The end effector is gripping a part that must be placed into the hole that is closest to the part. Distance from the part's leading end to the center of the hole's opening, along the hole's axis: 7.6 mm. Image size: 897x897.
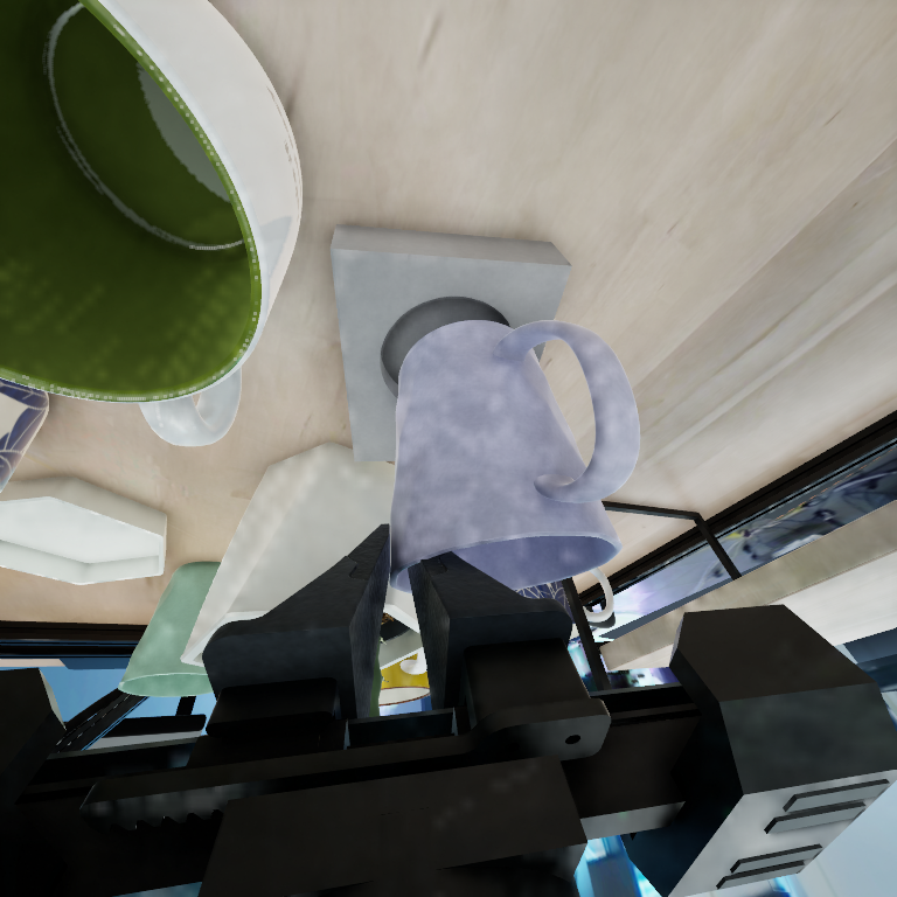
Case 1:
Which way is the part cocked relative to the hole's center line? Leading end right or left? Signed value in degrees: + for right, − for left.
3

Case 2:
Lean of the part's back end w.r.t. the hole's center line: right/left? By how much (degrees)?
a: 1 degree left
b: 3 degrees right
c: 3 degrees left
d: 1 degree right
c

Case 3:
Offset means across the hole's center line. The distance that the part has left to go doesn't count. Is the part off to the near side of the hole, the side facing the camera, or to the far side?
far

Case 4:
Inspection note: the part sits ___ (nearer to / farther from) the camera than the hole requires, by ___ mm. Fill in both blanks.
Farther from, 3 mm

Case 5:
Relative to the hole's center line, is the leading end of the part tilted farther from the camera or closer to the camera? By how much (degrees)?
10 degrees closer
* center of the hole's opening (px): (449, 363)
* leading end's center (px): (466, 373)
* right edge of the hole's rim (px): (517, 346)
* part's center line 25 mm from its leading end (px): (473, 412)
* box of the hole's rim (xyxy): [380, 296, 517, 414]
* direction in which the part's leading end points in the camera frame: [-0.11, -0.85, 0.52]
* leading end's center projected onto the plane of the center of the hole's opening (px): (464, 365)
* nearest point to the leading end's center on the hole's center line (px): (451, 372)
